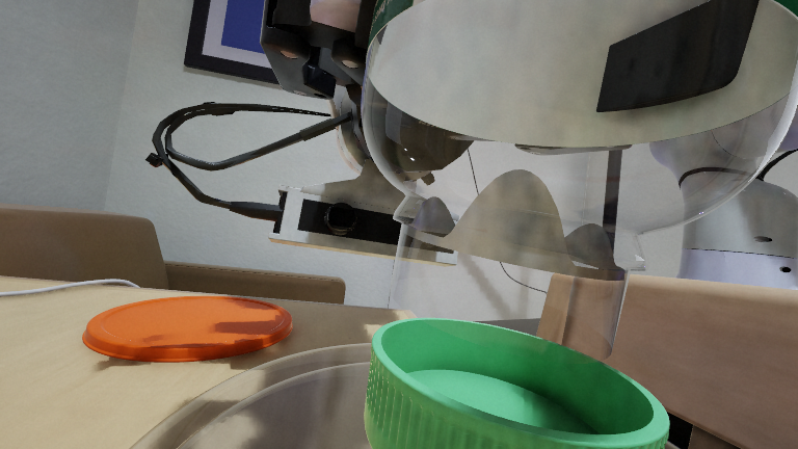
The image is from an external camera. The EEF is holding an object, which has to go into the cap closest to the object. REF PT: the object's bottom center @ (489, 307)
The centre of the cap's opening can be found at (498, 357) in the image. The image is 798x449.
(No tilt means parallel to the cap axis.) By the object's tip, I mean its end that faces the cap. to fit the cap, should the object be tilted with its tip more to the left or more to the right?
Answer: right
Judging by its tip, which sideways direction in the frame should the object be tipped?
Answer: Right
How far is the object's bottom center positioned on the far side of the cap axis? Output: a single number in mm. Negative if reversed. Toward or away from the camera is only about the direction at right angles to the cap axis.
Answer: 3
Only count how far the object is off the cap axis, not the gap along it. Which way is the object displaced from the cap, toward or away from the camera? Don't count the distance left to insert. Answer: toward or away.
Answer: away
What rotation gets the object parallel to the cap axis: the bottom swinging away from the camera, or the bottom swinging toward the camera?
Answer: Toward
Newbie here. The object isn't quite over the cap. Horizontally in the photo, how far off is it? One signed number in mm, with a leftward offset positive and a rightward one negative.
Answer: +3 mm
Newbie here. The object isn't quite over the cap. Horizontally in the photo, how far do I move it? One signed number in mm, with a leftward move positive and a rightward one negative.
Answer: -3 mm
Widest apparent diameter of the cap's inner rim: 283 px
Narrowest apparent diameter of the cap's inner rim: 92 px
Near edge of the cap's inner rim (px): (495, 422)
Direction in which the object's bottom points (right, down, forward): [-0.18, 0.98, 0.06]
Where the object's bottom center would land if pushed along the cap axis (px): (484, 349)
